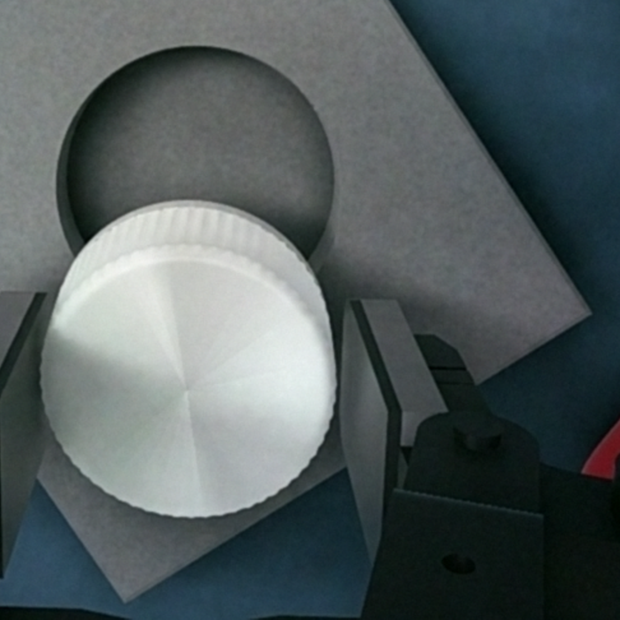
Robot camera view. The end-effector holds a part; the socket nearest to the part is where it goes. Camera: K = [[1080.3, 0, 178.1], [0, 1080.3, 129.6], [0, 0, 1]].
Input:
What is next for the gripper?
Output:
Swing the part's back end 9° up in the image, pivoting on its leading end. Move the part 20.2 mm up in the image. Then slide it straight in.
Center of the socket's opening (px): [198, 191]
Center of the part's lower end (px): [192, 329]
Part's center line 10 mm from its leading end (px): [190, 360]
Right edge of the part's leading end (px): [330, 331]
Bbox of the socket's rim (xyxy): [55, 45, 342, 332]
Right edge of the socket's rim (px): [344, 192]
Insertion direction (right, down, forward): [0.04, -0.10, 0.99]
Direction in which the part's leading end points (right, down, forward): [0.04, -0.25, 0.97]
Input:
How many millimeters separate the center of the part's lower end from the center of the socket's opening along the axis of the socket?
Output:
Can't tell exactly from nearly end-on: about 0 to 10 mm. A side view would help.
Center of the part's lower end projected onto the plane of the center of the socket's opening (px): [192, 320]
